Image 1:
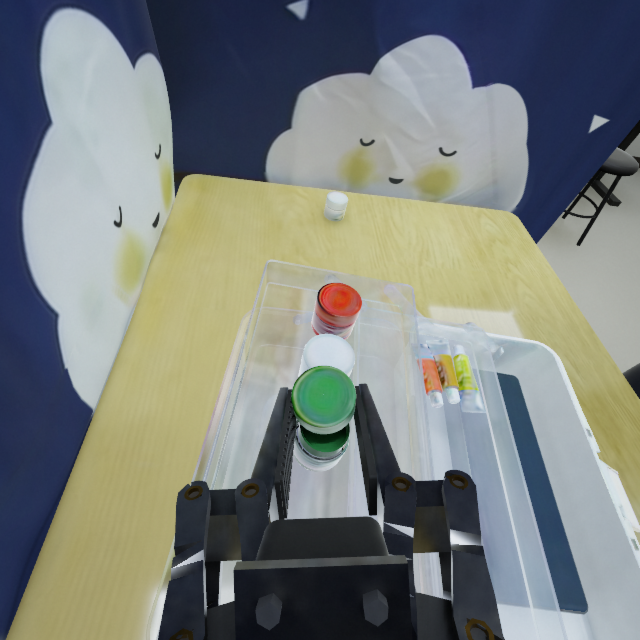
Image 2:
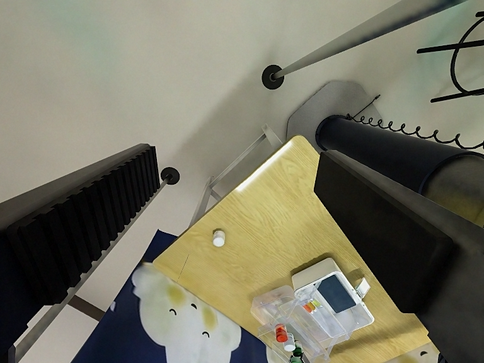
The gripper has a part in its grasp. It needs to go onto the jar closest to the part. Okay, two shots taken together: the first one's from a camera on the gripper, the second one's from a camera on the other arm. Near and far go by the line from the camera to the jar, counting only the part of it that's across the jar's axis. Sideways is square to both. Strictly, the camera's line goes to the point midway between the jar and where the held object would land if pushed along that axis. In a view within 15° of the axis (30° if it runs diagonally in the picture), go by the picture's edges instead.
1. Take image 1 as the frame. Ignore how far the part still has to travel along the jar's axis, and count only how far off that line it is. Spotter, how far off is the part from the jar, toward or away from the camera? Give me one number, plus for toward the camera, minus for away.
-6.1 mm

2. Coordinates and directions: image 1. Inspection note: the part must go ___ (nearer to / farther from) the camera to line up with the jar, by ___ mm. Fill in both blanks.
Nearer to, 6.1 mm

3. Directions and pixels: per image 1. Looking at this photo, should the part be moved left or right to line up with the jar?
It should be moved right.

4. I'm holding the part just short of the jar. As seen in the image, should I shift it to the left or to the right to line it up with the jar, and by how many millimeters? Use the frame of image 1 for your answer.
To the right, 5.4 mm

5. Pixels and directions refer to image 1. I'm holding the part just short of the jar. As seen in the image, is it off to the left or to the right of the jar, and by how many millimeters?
To the left, 5.4 mm

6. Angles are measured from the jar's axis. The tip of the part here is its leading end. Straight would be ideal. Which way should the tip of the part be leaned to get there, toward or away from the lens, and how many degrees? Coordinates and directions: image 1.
Toward the lens, 9°

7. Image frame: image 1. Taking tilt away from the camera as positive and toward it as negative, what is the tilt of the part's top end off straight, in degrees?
-9°

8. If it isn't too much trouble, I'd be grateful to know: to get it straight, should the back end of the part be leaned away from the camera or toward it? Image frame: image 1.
Away

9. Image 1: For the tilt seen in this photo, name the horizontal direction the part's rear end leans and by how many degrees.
Left, 9°
